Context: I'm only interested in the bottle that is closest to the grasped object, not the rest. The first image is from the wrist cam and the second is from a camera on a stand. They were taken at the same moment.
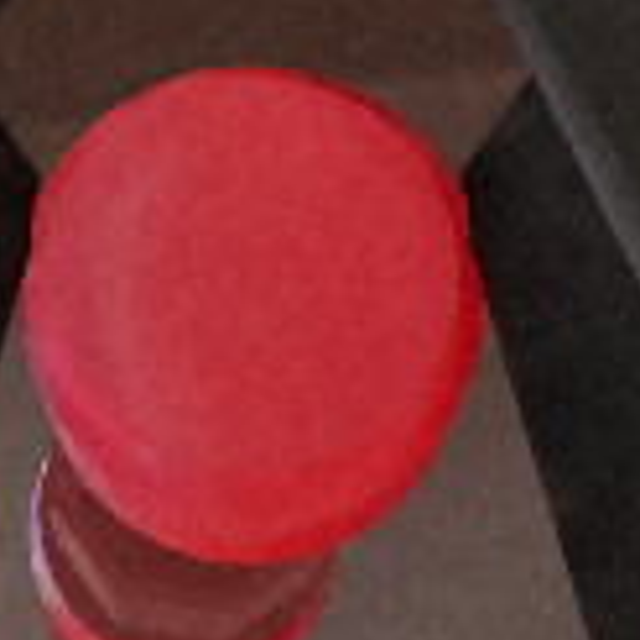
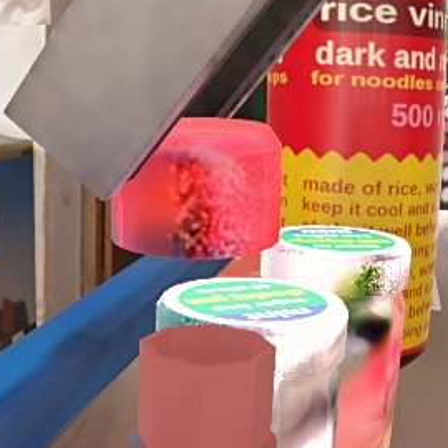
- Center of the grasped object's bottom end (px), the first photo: (251, 358)
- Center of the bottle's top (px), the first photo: (197, 465)
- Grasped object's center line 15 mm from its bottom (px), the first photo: (251, 292)
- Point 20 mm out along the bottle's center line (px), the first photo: (208, 401)
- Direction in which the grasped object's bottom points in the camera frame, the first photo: [0.01, 0.25, 0.97]
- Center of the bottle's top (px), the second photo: (207, 343)
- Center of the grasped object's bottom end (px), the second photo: (195, 238)
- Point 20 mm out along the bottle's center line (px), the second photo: (211, 230)
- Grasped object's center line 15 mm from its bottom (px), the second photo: (195, 151)
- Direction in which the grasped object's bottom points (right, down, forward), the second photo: [0.03, 0.95, 0.30]
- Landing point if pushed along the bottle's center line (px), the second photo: (193, 336)
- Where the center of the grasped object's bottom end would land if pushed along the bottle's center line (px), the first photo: (236, 420)
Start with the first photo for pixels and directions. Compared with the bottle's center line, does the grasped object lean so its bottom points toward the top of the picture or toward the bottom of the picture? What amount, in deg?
0 degrees
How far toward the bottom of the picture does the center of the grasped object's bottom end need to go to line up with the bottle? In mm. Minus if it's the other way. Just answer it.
3.7
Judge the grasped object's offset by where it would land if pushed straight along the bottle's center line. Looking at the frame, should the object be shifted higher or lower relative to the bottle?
Lower
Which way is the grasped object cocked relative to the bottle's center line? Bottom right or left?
Right
